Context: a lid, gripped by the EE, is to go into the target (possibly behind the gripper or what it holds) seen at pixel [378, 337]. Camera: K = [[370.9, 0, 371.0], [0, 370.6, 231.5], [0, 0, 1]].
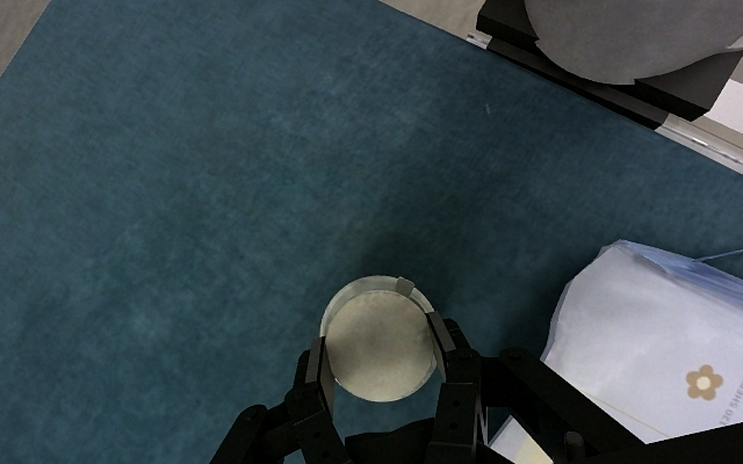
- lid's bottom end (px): [379, 337]
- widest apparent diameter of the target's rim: 117 px
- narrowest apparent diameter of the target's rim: 111 px
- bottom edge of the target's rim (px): [378, 397]
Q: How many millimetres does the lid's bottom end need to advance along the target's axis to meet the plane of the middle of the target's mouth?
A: Hard to tell from nearly end-on: probably 0 to 22 mm. A look from the side would help.
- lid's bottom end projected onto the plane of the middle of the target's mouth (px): [383, 332]
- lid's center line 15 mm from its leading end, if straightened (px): [374, 341]
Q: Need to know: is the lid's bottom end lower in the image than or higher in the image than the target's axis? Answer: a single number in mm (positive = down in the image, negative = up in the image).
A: -3.3
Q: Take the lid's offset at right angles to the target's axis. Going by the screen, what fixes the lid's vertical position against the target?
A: Bring it lower
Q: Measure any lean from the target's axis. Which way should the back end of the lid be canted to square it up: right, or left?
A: It should be canted left.
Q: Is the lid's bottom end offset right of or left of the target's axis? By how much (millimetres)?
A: right, 3.2 mm
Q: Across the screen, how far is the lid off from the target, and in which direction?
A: 3.2 mm to the right
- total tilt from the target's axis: 10 degrees
